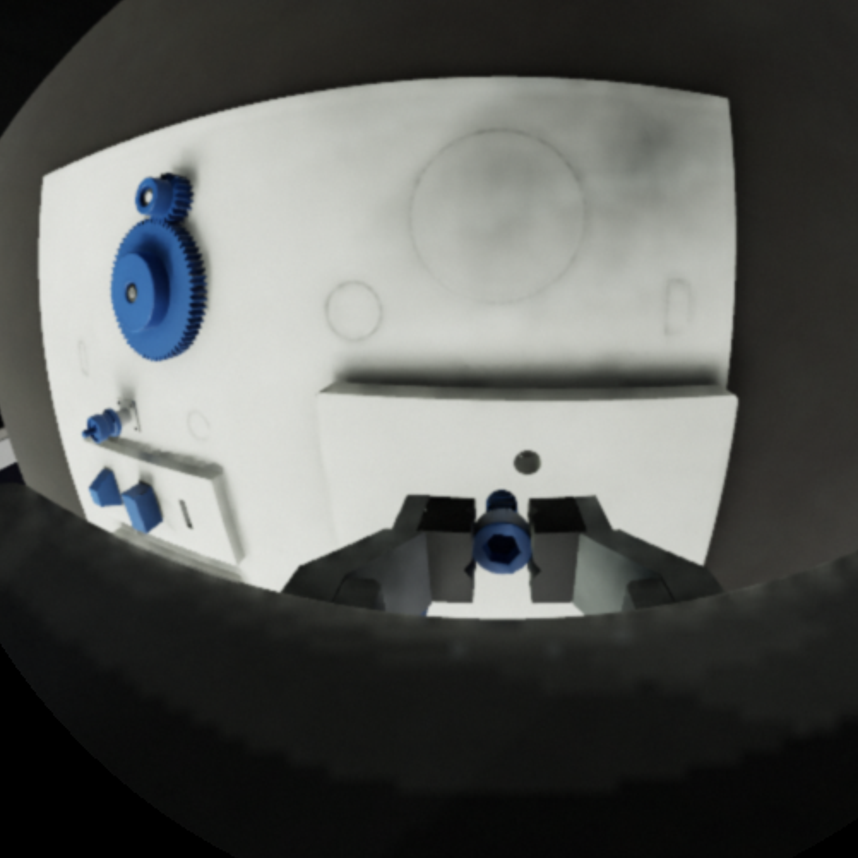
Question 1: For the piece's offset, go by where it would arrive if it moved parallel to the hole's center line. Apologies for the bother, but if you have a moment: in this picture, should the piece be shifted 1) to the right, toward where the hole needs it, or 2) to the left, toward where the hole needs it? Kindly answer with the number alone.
1
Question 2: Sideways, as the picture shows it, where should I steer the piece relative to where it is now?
Further right
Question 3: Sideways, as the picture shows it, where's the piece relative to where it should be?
Too far left
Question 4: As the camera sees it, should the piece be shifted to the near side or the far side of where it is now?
the far side
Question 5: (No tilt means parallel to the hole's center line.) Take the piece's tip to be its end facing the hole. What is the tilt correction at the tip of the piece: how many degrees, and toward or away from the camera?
12° toward the camera
